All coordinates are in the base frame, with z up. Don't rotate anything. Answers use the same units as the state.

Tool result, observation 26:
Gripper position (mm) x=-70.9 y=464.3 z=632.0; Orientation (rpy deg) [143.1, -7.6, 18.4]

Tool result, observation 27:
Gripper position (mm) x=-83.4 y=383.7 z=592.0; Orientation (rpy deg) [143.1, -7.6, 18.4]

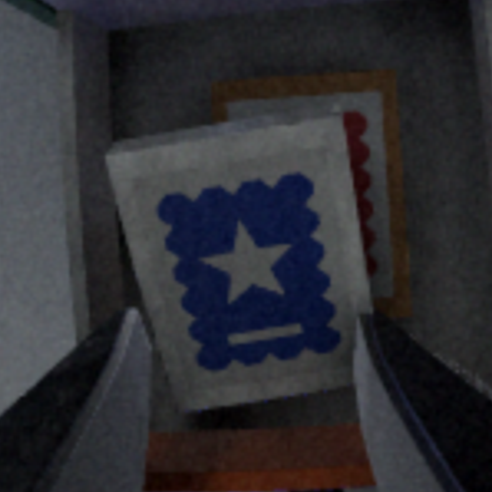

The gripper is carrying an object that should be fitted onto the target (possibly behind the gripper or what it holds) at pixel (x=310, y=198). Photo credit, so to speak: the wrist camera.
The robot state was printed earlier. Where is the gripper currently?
x=-83.4 y=383.7 z=592.0

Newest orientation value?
[143.1, -7.6, 18.4]
